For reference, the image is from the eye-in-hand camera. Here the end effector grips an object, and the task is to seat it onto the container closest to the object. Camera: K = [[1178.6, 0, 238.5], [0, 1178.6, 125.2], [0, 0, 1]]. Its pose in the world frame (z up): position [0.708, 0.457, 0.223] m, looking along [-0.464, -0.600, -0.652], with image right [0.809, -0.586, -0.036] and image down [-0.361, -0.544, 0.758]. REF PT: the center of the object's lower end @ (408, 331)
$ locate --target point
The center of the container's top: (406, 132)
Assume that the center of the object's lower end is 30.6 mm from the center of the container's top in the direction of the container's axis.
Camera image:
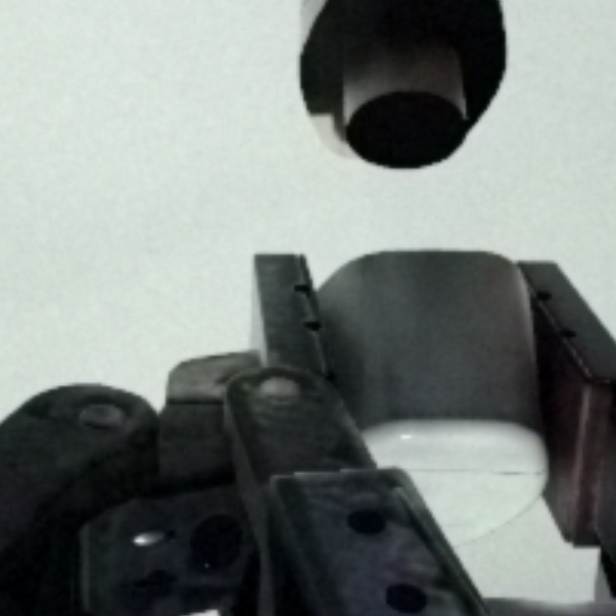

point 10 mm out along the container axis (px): (410, 185)
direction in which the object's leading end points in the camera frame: [-0.01, -0.82, 0.58]
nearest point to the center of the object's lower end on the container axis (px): (419, 308)
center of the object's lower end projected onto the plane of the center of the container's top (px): (397, 157)
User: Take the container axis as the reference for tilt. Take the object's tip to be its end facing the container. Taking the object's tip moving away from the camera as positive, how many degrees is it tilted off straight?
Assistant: -6°
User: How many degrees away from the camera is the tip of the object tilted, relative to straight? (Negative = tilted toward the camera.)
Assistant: -6°
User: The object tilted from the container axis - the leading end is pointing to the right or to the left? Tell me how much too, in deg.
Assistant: left, 2 degrees
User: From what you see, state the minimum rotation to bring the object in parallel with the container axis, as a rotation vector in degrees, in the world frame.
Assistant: [-6, 1, 0]
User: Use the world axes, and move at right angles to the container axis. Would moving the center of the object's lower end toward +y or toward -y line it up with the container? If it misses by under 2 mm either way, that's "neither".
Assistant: +y
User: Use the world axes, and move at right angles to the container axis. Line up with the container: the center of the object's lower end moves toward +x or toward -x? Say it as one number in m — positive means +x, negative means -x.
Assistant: 0.0041
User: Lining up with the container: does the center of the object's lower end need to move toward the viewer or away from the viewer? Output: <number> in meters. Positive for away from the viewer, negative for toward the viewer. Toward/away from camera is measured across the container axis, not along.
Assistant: -0.0057
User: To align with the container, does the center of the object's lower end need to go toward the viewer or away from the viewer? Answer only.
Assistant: toward
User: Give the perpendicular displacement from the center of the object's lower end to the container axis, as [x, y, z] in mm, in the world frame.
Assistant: [4.1, 4.3, 0.0]
